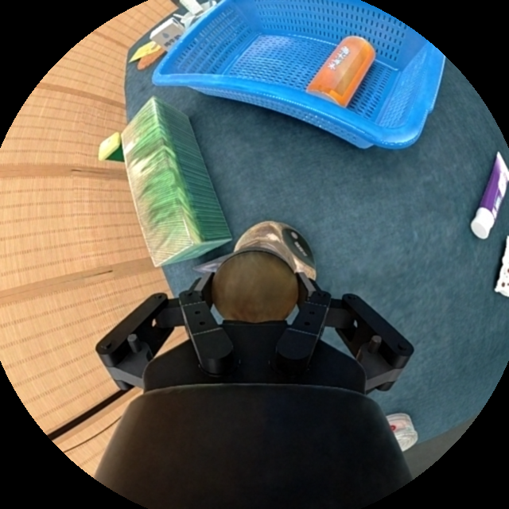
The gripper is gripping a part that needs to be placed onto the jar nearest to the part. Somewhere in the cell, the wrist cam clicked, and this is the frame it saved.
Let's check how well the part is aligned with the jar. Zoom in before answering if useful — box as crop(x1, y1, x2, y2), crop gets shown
crop(200, 230, 330, 360)
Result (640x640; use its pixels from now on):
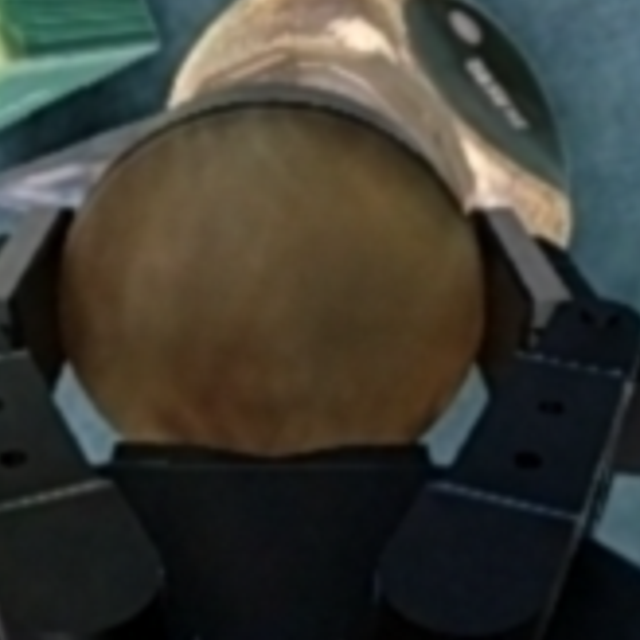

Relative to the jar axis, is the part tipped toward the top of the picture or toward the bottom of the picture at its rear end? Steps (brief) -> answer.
Leading end at (271, 275)
10 mm back along its center line: (271, 298)
If it were straight, that would be at (249, 293)
The difference has a component of 4.3 px toward the bottom of the picture
At about 6.01 px/mm, that's 4.3 / 6.01 = 0.7 mm
Its rear end leans asin(0.7 / 10) = 4° that way, so its leading end points toward the top of the picture
=> down

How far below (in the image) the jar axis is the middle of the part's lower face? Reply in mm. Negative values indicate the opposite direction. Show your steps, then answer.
Leading end at (271, 275), jar at (300, 212)
Gap along the axis ≈ 13.2 mm
Pushed straight on, it lands at (297, 254)
Its miss has a component of 42.2 px toward the bottom of the picture
Scale that way ≈ 5.41 px/mm
Offset = 42.2 / 5.41 = 7.8 mm
=> 7.8

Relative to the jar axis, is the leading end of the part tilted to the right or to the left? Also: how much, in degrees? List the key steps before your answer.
Leading end at (271, 275)
10 mm back along its center line: (271, 298)
If it were straight, that would be at (249, 293)
The difference has a component of 20.7 px to the right
At about 6.01 px/mm, that's 20.7 / 6.01 = 3.4 mm
Its rear end leans asin(3.4 / 10) = 20° that way, so its leading end points to the left
=> left, 20°
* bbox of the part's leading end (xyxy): [78, 81, 466, 441]
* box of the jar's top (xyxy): [154, 47, 463, 364]
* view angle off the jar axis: 23°
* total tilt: 21°
